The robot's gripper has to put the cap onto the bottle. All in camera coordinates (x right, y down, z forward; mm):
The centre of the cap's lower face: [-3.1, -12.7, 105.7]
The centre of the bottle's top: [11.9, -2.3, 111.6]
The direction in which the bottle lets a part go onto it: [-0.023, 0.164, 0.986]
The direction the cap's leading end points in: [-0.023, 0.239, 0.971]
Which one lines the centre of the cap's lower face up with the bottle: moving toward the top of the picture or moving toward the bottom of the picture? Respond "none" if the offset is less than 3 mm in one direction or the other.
down

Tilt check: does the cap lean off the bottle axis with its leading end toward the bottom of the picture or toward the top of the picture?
down

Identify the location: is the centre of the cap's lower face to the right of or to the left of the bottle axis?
left

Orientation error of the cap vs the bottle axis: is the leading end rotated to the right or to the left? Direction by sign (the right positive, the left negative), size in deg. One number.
0
